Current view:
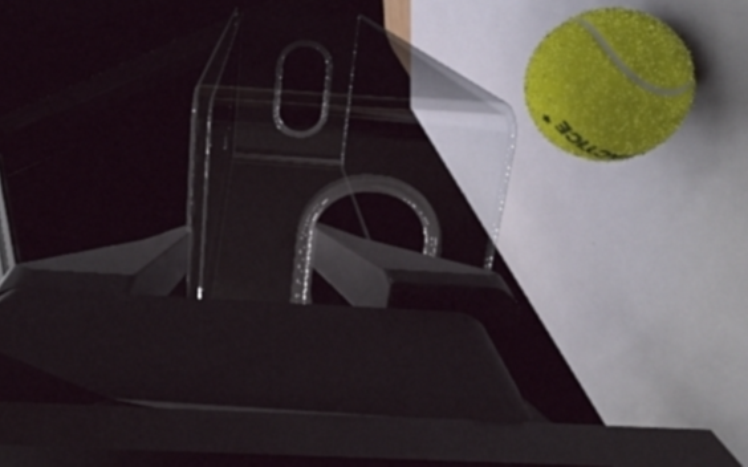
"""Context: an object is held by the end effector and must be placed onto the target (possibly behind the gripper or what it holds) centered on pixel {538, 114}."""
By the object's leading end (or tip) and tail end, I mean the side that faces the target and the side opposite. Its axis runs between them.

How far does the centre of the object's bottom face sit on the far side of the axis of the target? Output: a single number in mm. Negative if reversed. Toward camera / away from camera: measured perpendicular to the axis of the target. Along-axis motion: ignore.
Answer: -2.0
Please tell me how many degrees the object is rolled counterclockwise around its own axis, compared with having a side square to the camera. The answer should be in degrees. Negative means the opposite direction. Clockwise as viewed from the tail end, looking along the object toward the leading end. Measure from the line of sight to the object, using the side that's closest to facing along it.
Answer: -16
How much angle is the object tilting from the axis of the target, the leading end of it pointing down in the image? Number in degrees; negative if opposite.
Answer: +28
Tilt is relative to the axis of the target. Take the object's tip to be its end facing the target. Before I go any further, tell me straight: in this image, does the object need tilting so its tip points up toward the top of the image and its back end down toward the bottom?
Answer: Yes
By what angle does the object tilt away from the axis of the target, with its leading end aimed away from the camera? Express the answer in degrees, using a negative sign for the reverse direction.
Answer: +4
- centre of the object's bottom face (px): [388, 152]
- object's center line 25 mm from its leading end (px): [330, 148]
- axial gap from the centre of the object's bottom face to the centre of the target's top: 67.0 mm
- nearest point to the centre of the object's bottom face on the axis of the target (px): [398, 176]
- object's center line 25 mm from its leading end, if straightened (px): [335, 176]
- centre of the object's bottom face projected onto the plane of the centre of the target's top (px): [528, 90]
